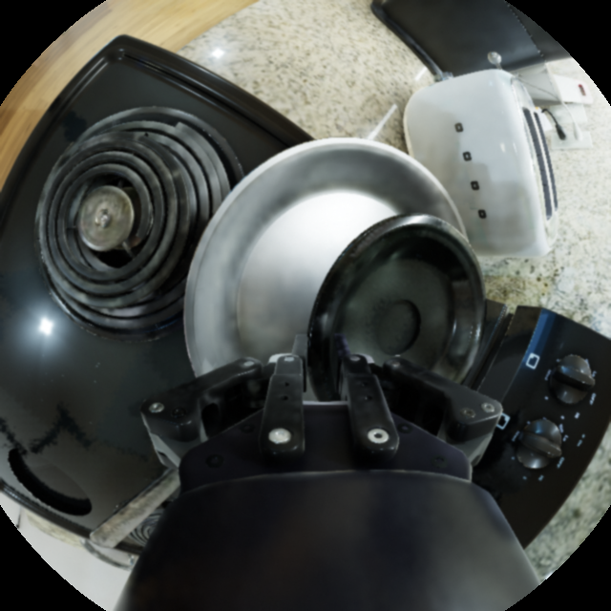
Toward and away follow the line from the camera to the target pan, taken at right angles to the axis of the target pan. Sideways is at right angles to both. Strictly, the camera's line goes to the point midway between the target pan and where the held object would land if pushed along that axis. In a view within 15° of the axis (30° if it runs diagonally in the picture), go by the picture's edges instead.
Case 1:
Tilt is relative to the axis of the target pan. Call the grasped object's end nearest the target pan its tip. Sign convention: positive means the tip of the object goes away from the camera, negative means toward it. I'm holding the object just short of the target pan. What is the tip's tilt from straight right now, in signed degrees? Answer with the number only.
6
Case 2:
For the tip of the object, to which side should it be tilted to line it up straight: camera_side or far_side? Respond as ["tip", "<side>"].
["tip", "camera_side"]
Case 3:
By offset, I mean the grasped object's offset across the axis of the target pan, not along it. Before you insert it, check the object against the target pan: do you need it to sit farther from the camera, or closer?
Closer
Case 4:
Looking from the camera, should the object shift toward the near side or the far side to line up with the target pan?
Near side
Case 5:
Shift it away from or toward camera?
Toward
